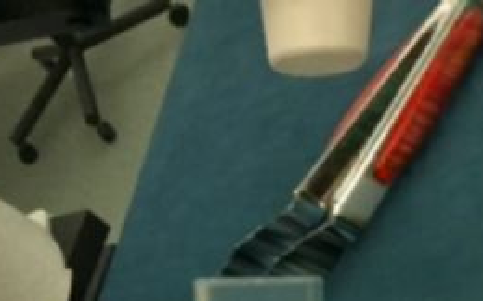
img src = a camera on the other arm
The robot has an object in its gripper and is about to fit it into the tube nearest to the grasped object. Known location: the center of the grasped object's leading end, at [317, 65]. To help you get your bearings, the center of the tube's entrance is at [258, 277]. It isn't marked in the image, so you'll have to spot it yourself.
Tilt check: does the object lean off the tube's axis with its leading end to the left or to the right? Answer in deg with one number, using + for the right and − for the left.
+1

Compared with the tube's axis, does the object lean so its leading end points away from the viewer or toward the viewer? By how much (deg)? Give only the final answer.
0°

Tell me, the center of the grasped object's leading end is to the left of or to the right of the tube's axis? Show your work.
Leading end at [317, 65], tube at [258, 277]
Gap along the axis ≈ 32.3 mm
Pushed straight in, it lands at [318, 276]
Its miss has a component of 60.6 px to the right
Scale that way ≈ 6.13 px/mm
Offset = 60.6 / 6.13 = 9.9 mm
Final answer: Right

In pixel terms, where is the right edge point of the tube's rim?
[315, 276]

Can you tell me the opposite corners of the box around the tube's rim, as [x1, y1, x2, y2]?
[201, 276, 315, 278]

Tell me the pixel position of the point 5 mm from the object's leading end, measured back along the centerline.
[317, 31]

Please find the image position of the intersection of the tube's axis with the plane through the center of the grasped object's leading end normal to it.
[254, 65]
